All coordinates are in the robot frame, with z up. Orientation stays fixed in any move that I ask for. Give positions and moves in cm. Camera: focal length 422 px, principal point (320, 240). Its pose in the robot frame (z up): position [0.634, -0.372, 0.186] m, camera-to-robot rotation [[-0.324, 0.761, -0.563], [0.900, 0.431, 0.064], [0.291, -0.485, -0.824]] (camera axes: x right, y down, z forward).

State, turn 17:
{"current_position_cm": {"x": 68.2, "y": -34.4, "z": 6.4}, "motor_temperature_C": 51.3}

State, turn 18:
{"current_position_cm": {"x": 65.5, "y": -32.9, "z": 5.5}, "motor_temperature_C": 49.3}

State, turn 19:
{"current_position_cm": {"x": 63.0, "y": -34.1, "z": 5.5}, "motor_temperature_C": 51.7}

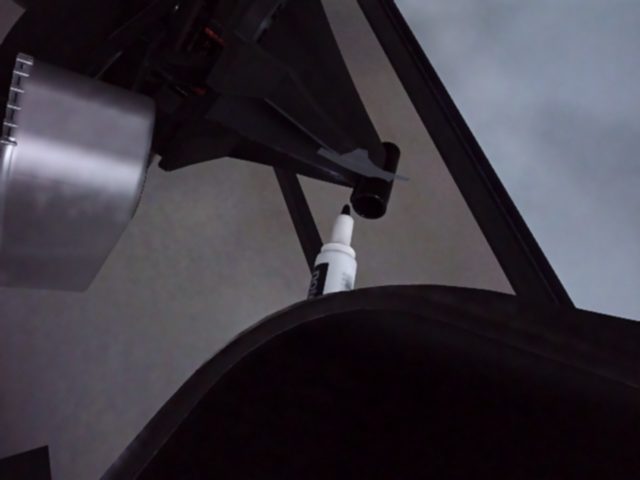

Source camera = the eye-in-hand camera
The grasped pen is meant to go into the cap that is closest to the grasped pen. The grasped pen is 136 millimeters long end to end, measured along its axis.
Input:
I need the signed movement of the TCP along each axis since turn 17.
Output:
{"x": -5.2, "y": 0.3, "z": -0.9}

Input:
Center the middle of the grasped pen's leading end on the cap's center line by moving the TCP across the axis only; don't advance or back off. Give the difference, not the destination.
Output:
{"x": 0.0, "y": 0.8, "z": 0.2}
